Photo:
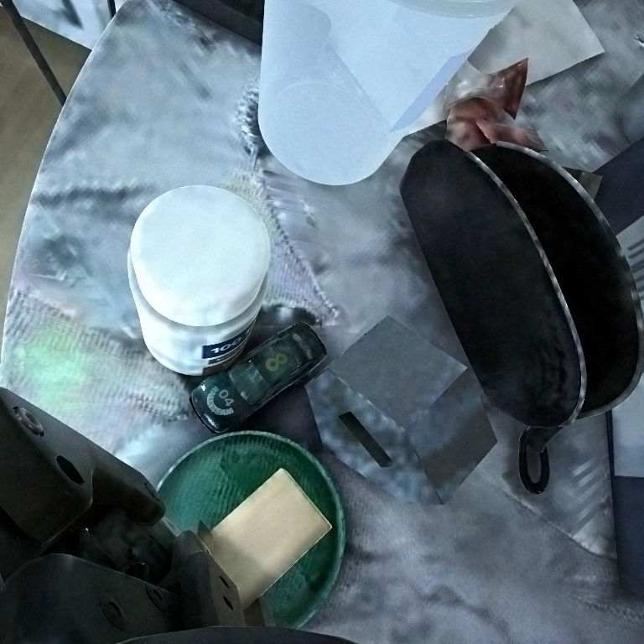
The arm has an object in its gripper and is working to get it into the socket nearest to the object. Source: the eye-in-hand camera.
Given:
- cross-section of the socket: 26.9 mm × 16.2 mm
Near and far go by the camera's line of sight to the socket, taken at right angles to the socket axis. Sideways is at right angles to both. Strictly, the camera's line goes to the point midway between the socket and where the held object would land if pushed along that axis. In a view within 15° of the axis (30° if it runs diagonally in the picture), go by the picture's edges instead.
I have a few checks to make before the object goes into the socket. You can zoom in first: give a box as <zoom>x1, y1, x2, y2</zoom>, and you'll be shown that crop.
<zoom>180, 384, 440, 644</zoom>
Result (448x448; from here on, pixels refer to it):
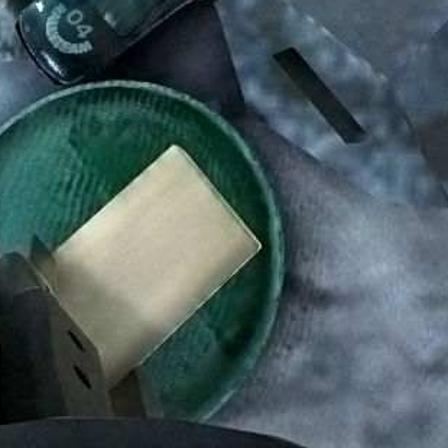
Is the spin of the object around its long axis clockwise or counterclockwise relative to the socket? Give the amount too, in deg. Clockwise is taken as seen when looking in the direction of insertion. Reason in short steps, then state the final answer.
Across its leading end, its midline runs from (179, 146) to (261, 246)
Matched to the socket, that would run from (178, 146) to (260, 244)
So it's rolled about 15° counterclockwise
=> Counterclockwise, 15 degrees
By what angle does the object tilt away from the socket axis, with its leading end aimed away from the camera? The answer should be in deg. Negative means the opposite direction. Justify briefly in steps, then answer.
If it were straight, the object would be seen about 81° from end-on
It's seen about 92° from end-on
Its back end leans 92 - 81 = 11° farther from the camera, so its leading end points closer to the camera
=> -11
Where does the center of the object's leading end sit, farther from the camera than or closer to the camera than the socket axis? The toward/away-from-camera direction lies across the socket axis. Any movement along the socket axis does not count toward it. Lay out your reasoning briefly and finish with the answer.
Leading end at (219, 195), socket at (320, 96)
Gap along the axis ≈ 32.9 mm
Pushed straight in, it lands at (330, 85)
Its miss has a component of 14.9 px closer to the camera
Scale that way ≈ 1.41 px/mm
Offset = 14.9 / 1.41 = 10.6 mm
=> Closer
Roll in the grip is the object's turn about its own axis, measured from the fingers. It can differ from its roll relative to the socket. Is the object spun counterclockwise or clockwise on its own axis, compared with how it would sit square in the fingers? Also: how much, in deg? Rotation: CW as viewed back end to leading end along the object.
Counterclockwise, 19 degrees
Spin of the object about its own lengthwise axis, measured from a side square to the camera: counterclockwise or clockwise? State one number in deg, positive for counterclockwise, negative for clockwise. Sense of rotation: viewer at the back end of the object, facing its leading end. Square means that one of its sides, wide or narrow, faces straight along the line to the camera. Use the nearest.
5
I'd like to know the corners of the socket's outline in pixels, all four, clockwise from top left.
(271, 55), (293, 46), (373, 142), (346, 143)
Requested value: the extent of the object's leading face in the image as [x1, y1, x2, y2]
[174, 142, 263, 247]
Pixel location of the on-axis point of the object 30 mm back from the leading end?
(102, 304)
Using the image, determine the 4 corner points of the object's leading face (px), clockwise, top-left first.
(174, 142), (183, 149), (263, 246), (260, 247)
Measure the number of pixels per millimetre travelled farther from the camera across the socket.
1.3
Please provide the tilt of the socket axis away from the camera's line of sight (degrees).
72 degrees
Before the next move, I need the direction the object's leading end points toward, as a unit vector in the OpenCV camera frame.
[0.75, -0.63, 0.20]
